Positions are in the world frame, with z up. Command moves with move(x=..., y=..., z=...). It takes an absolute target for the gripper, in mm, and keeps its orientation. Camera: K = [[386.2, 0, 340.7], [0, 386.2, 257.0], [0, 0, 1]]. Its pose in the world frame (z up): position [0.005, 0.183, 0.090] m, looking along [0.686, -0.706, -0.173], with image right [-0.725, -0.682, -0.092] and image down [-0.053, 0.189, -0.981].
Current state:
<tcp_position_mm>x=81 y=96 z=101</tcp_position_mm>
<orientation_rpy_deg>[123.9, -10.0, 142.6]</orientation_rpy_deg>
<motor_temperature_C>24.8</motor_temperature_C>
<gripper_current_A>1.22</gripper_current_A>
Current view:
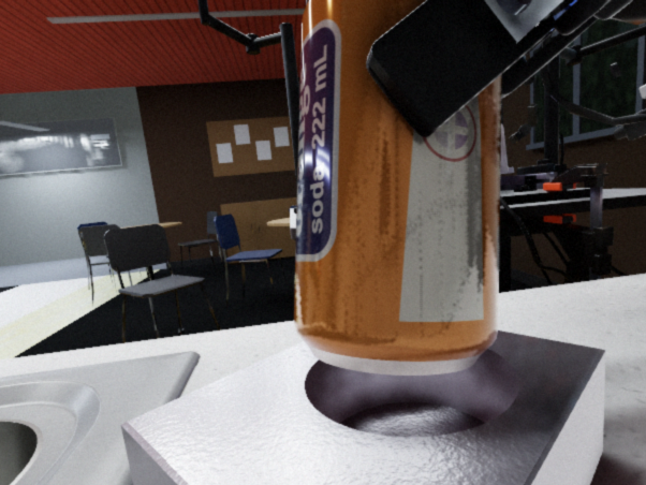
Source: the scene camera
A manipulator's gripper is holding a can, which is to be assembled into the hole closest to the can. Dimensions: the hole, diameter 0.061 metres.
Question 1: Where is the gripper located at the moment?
x=81 y=96 z=101
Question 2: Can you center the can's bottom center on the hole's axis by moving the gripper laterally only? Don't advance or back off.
move(x=79, y=92, z=101)
